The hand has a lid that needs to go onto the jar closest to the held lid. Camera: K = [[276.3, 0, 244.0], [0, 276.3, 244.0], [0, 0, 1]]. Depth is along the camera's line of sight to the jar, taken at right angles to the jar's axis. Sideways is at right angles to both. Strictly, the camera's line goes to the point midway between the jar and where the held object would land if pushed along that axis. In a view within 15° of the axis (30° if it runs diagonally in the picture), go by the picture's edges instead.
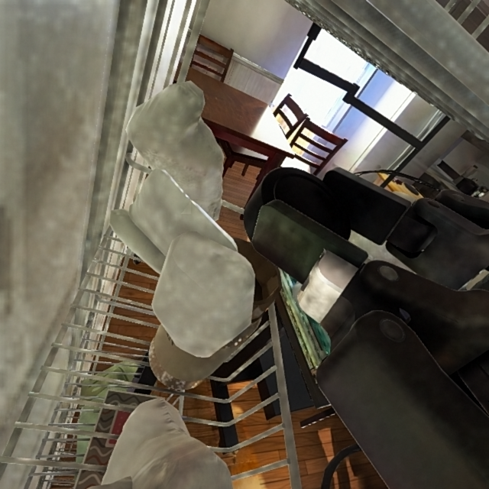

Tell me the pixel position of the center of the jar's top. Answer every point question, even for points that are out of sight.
[246, 268]

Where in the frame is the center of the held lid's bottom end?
[286, 229]

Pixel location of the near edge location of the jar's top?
[227, 293]

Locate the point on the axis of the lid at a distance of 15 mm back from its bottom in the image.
[304, 210]

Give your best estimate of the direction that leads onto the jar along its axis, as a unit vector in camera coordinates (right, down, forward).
[-0.44, 0.65, 0.62]

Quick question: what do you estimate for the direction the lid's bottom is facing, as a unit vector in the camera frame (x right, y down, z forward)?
[-0.40, 0.51, 0.76]

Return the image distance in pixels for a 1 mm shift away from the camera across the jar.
1.4

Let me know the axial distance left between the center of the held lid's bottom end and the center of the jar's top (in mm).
20.3 mm

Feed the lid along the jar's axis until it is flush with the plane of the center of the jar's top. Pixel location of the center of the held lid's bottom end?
[265, 256]

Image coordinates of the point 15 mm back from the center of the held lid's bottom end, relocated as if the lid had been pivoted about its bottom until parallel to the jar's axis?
[304, 206]

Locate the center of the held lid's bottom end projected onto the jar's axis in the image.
[267, 239]

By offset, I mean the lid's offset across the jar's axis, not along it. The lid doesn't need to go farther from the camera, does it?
No, it doesn't.

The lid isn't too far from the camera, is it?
Yes, it is.

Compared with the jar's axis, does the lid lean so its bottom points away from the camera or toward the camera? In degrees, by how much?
Away, 11°

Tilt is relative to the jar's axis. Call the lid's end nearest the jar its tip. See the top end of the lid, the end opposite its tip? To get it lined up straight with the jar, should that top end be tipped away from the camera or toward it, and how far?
Away from the camera, 11 degrees.

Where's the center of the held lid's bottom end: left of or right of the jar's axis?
Right
